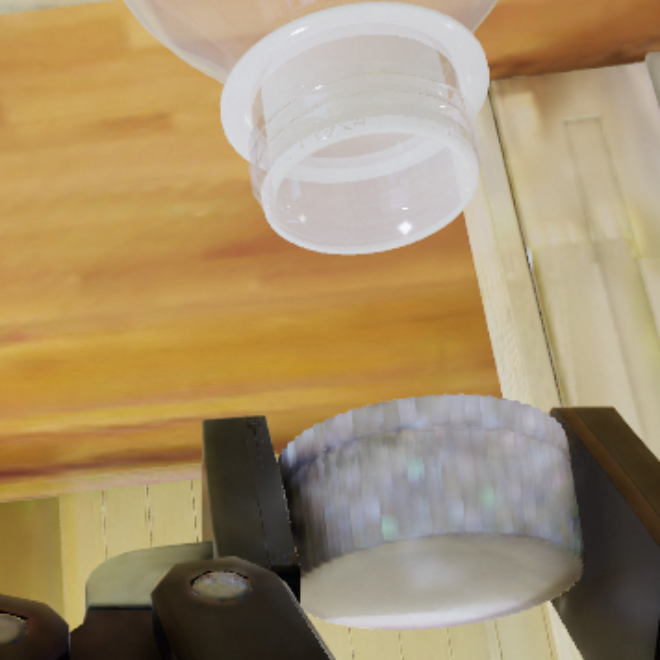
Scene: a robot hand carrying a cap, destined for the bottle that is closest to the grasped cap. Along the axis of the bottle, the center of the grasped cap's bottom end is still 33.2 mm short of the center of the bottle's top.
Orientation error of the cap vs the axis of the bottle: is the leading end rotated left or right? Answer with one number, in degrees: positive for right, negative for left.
2

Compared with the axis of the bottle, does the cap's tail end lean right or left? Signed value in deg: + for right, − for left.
-2

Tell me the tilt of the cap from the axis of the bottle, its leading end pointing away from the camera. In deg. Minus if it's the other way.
-2

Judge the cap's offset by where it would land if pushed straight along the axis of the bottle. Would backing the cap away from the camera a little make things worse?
Yes

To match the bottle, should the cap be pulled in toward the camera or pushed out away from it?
Pulled in

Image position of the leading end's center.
(418, 455)

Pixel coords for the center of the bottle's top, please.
(370, 194)

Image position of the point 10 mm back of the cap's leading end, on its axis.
(430, 544)

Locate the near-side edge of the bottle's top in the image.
(359, 127)

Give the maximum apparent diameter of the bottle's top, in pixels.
219 px

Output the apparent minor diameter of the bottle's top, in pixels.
124 px

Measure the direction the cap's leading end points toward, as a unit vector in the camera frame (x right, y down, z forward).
[-0.04, -0.89, 0.46]

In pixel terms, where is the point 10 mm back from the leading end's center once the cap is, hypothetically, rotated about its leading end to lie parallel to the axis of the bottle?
(433, 542)

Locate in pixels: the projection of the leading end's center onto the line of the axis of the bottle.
(413, 450)

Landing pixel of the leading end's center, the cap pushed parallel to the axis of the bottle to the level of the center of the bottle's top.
(375, 201)
